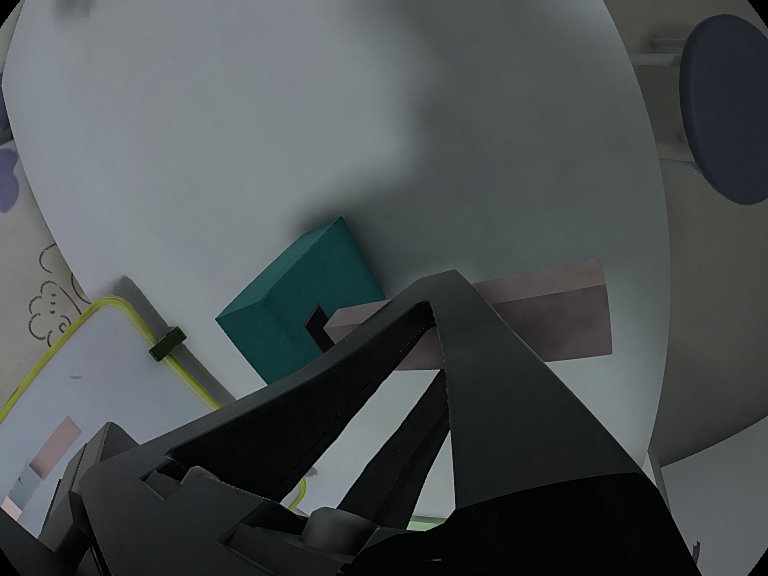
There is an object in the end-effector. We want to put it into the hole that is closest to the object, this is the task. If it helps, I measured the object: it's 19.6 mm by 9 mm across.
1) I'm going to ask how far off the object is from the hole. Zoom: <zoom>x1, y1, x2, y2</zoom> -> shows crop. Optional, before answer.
<zoom>220, 186, 610, 576</zoom>
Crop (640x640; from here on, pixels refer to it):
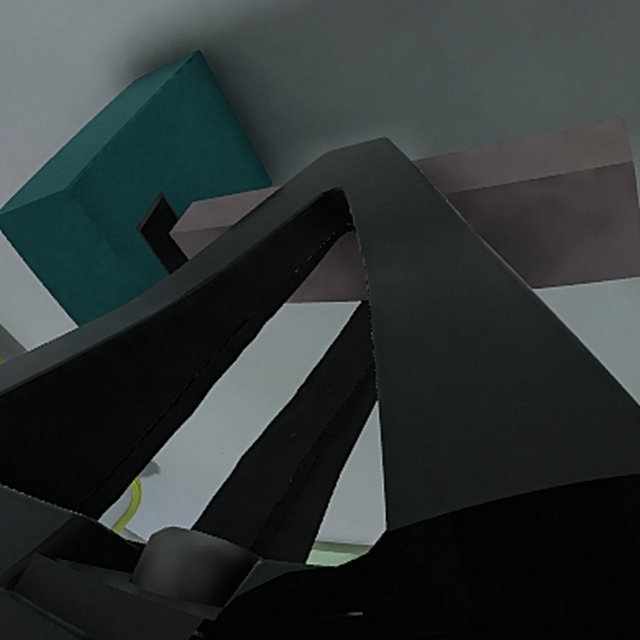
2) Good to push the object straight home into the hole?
Not yet. Tilt the object's back end 6° up in the image and 13° farther from the camera, pivoting on its leading end. Move the object 0.0016 m up in the image and 0.0073 m farther from the camera. Then guide it straight in.
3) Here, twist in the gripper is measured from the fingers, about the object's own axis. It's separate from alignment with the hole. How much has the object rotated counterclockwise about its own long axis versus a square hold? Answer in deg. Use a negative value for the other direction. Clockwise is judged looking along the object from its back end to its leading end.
+1
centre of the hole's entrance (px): (179, 253)
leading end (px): (208, 253)
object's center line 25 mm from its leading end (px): (313, 244)
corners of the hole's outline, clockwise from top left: (162, 196), (213, 271), (196, 309), (140, 230)
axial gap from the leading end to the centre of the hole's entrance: 0.0121 m
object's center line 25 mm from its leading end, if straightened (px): (325, 225)
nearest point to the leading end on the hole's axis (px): (224, 241)
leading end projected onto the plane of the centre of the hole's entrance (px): (161, 264)
